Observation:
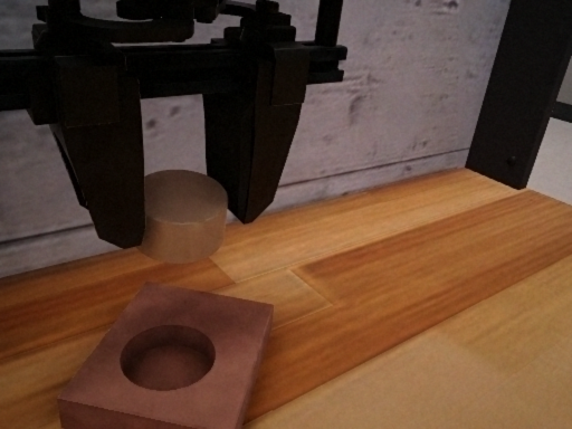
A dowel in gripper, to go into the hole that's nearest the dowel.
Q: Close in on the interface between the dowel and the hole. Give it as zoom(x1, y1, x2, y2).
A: zoom(0, 79, 350, 429)
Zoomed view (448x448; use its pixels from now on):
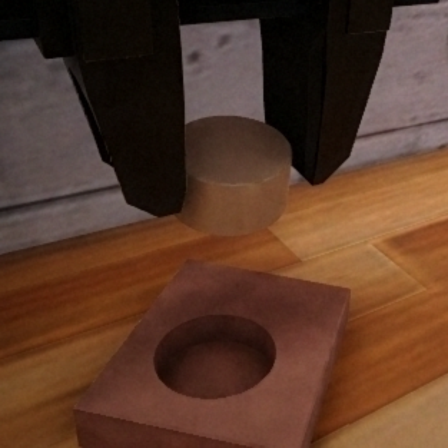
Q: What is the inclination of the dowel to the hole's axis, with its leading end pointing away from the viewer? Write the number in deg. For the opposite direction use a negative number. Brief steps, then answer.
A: Leading end at (228, 198)
10 mm back along its center line: (230, 163)
If it were straight, that would be at (228, 159)
The difference has a component of 3.3 px toward the viewer
At about 1.97 px/mm, that's 3.3 / 1.97 = 1.7 mm
Its tail end leans asin(1.7 / 10) = 10° that way, so its leading end points away from the viewer
Final answer: 10
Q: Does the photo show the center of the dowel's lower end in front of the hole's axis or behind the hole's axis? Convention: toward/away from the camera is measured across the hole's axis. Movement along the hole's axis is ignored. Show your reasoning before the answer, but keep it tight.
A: Leading end at (228, 198), hole at (216, 353)
Gap along the axis ≈ 32.2 mm
Pushed straight in, it lands at (228, 308)
Its miss has a component of 43.8 px away from the viewer
Scale that way ≈ 2.76 px/mm
Offset = 43.8 / 2.76 = 15.9 mm
Final answer: Behind
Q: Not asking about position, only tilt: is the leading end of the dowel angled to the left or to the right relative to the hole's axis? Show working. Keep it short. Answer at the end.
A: Leading end at (228, 198)
10 mm back along its center line: (230, 163)
If it were straight, that would be at (228, 159)
The difference has a component of 1.4 px to the right
At about 4.57 px/mm, that's 1.4 / 4.57 = 0.3 mm
Its tail end leans asin(0.3 / 10) = 2° that way, so its leading end points to the left
Final answer: Left
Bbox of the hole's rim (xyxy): [153, 314, 276, 398]
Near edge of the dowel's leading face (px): (228, 237)
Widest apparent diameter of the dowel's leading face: 119 px
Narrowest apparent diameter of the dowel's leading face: 73 px
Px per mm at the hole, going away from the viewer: 3.0
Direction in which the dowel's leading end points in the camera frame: [-0.16, 0.80, 0.58]
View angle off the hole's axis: 47 degrees
